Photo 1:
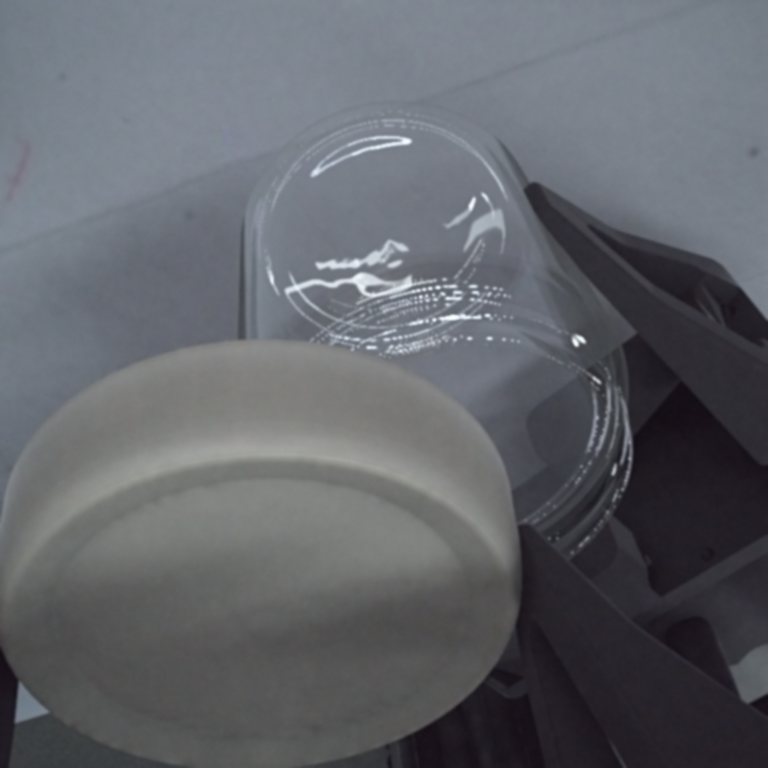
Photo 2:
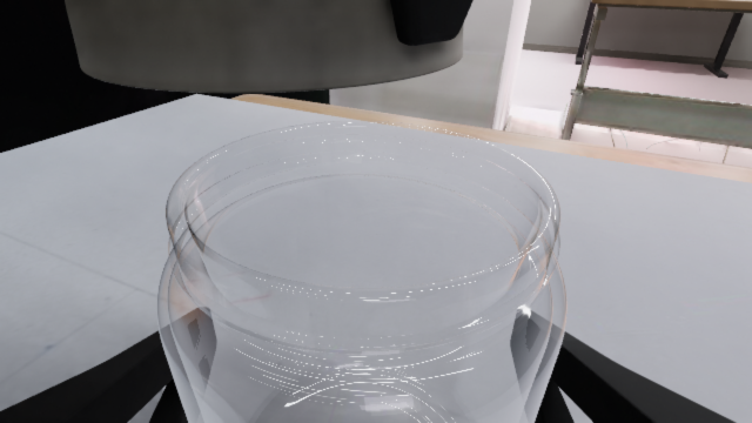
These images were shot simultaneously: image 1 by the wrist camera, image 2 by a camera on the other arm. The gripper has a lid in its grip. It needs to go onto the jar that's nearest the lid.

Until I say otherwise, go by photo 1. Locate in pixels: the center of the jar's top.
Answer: [452, 490]

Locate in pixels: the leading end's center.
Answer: [266, 540]

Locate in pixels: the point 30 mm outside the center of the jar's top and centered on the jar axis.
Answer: [484, 614]

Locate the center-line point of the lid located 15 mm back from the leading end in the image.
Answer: [267, 612]

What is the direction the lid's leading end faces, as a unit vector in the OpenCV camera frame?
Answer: [-0.10, -0.62, 0.78]

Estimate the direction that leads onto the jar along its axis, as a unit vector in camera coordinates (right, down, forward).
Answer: [-0.12, -0.61, 0.79]

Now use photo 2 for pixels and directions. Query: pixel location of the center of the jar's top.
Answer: [366, 174]

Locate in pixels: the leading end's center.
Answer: [285, 50]

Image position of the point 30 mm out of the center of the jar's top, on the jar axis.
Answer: [368, 5]

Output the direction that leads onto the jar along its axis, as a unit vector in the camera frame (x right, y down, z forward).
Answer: [-0.02, 0.87, 0.50]

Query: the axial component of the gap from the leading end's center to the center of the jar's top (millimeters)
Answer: 18.0

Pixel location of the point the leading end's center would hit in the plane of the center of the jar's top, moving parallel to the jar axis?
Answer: [291, 122]

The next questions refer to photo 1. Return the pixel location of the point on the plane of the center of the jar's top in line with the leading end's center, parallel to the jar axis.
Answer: [264, 468]

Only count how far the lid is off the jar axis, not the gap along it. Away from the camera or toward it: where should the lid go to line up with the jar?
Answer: Away from it

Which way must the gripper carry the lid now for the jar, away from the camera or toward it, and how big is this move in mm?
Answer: Away from the camera, 13.2 mm.

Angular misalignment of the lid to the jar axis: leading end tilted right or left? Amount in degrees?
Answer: 1° right

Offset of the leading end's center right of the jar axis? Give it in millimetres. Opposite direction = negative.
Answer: -34.7

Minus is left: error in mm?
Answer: -34.7 mm

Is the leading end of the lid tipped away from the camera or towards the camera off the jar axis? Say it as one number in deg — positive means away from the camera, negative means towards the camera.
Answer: -1
